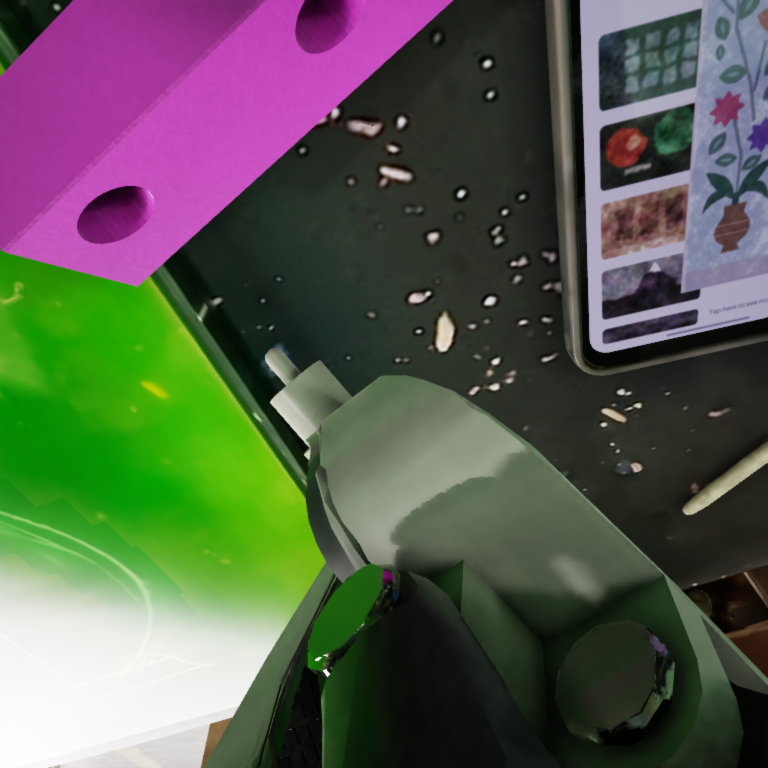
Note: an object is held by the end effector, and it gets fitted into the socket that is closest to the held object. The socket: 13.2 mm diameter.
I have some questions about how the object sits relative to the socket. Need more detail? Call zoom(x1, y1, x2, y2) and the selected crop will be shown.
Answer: zoom(0, 0, 470, 470)
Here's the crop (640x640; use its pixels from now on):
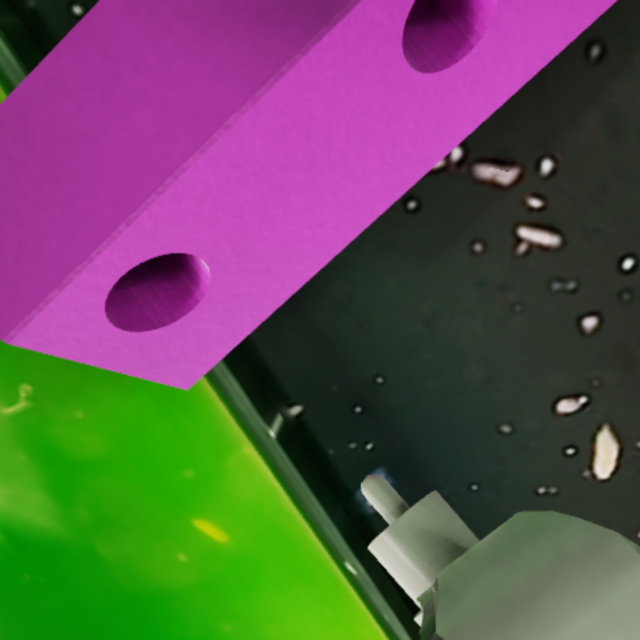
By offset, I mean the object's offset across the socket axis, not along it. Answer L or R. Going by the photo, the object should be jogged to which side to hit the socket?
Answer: L
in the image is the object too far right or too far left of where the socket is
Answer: too far right
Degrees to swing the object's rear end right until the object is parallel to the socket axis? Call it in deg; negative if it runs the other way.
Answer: -4.5
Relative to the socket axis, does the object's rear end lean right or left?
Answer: Right
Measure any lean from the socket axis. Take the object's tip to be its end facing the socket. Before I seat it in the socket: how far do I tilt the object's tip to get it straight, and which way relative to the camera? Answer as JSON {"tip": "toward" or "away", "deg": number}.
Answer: {"tip": "away", "deg": 7.7}
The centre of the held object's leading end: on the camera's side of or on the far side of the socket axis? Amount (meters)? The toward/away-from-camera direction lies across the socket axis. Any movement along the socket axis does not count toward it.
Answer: Camera's side, 0.0054 m
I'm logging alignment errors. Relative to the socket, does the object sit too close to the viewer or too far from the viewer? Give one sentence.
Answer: It sits too close to the viewer.
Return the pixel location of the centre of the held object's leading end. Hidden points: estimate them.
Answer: [365, 477]
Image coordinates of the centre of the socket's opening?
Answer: [159, 294]
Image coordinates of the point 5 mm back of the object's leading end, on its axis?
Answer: [395, 511]
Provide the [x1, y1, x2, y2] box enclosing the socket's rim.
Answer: [104, 253, 210, 331]
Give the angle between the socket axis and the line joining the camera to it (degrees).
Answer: 56.5 deg
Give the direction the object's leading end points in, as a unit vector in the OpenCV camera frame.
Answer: [-0.65, -0.76, -0.04]
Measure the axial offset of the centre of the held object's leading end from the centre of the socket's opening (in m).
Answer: 0.0346 m
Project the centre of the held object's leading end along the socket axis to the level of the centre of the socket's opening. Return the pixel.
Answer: [190, 241]
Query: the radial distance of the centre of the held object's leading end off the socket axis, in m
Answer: 0.0084 m
